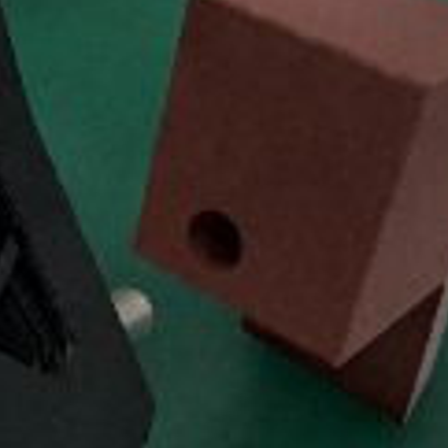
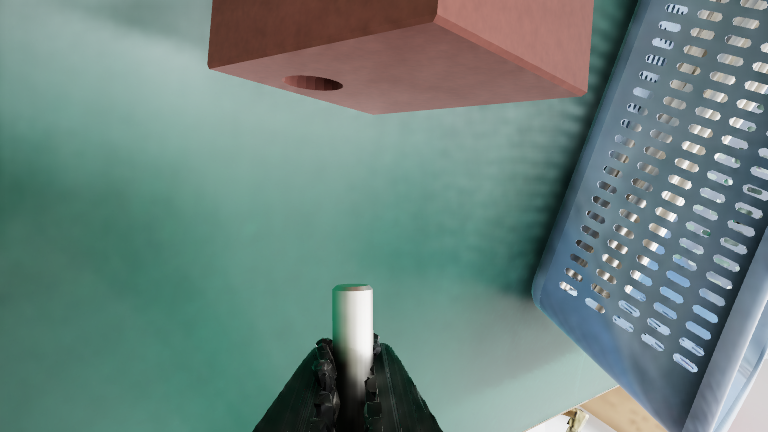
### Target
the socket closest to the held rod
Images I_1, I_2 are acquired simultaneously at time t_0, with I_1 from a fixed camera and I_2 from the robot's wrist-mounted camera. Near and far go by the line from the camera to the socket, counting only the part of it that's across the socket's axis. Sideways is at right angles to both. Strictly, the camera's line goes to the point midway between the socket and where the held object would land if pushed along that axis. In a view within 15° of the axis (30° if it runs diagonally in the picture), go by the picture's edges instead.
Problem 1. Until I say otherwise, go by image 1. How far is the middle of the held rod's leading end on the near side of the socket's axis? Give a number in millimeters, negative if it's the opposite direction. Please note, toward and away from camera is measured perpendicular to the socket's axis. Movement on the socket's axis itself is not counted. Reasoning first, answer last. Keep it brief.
Image 1: leading end at (133, 311), socket at (213, 241)
Image 2: leading end at (352, 285), socket at (312, 83)
Let g be the gap along the axis, d the offset away from image 1's camera, and s the offset downward in image 1
s ≈ 2.7 mm
In image 1 it looks 11.6 mm out along the axis: 0.62 g + 0.79 d - 0.01 s = 11.6
In image 2 it looks 28.4 mm out along the axis: 0.98 g + 0.04 d + 0.22 s = 28.4
Solving: g = 28.7 mm, d = -7.8 mm
Answer: 7.8

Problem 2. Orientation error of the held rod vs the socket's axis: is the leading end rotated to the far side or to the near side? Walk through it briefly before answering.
If it were straight, the held rod would be seen about 43° from end-on
It's seen about 38° from end-on
Its tail end leans 43 - 38 = 5° to the near side, so its leading end points to the far side
Answer: far side

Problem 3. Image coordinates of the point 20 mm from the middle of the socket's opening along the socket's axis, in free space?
(123, 290)

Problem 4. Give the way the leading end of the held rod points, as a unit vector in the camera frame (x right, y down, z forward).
[0.49, -0.24, 0.84]

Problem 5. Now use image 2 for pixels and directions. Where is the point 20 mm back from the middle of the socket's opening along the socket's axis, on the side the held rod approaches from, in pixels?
(301, 221)

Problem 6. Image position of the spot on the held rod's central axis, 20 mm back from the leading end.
(353, 421)

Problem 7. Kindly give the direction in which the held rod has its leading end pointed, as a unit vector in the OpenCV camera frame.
[-0.01, -1.00, 0.02]

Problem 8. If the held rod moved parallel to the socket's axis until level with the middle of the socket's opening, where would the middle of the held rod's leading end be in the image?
(367, 91)

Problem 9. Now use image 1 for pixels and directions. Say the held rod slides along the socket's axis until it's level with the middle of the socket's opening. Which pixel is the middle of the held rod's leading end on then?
(265, 236)
